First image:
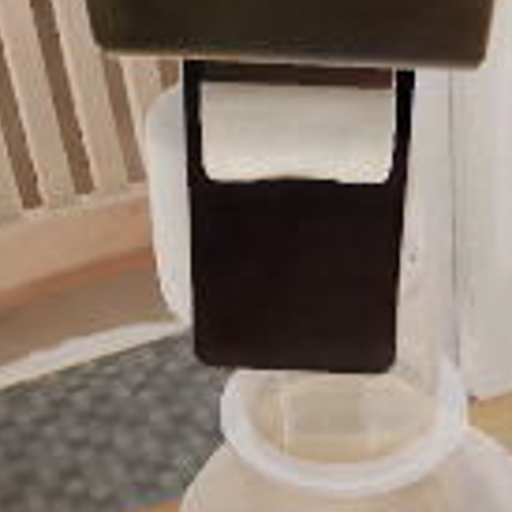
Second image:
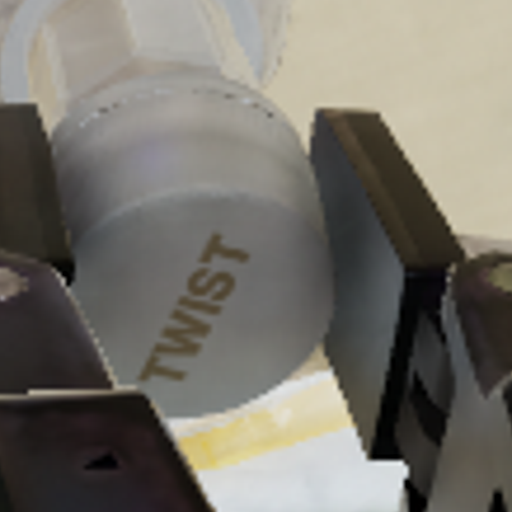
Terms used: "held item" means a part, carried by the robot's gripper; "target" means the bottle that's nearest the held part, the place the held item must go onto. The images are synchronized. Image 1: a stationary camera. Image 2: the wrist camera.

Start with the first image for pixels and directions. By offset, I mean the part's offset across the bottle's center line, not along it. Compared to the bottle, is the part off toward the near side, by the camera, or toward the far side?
Toward the near side, 1.1 mm.
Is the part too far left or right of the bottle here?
left
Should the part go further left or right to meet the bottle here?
right
